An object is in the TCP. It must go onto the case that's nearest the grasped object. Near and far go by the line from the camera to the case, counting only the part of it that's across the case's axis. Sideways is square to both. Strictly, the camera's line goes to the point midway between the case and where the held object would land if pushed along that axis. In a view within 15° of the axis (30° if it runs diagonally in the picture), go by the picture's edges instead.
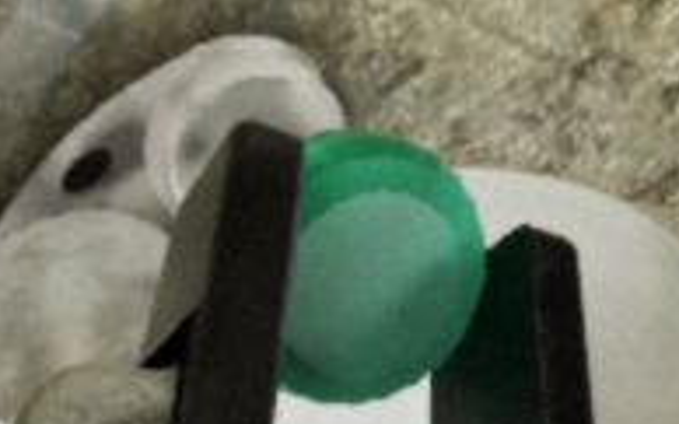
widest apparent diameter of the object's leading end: 274 px
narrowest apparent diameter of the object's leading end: 239 px
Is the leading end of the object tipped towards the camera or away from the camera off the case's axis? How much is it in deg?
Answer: away, 14 degrees
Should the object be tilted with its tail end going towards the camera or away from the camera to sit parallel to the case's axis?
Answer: away
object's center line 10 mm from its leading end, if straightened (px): [383, 300]
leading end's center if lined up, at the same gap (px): [331, 241]
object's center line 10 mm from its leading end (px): [372, 286]
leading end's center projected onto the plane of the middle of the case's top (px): [270, 171]
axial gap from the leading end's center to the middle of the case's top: 23.8 mm
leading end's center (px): [344, 256]
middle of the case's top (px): [258, 158]
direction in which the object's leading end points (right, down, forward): [-0.40, -0.16, 0.90]
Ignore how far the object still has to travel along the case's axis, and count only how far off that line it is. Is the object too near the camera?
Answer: No
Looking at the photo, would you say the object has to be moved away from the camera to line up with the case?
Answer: No
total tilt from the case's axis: 14 degrees
